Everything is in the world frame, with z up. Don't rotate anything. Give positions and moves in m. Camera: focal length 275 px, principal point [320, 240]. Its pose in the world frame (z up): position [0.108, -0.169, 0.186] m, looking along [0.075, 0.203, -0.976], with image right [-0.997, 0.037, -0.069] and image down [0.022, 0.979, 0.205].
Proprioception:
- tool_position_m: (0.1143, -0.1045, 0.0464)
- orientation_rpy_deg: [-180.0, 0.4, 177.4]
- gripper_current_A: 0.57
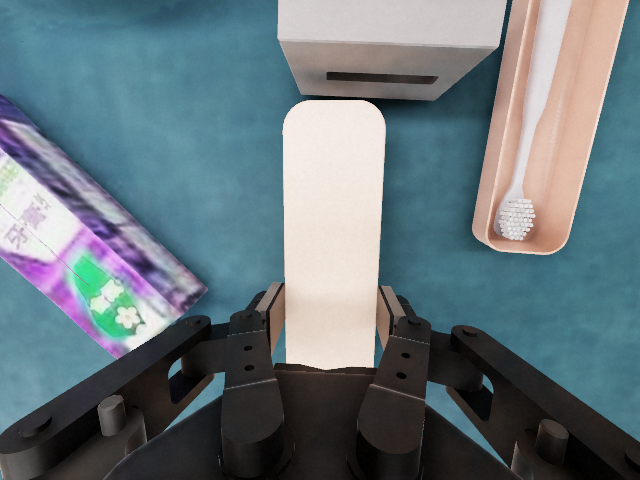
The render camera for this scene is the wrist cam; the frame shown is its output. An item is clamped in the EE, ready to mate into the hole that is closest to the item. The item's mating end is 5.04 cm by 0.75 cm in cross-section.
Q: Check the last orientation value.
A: [-180.0, 0.4, 177.4]

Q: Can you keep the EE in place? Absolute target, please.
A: (0.1143, -0.1045, 0.0464)
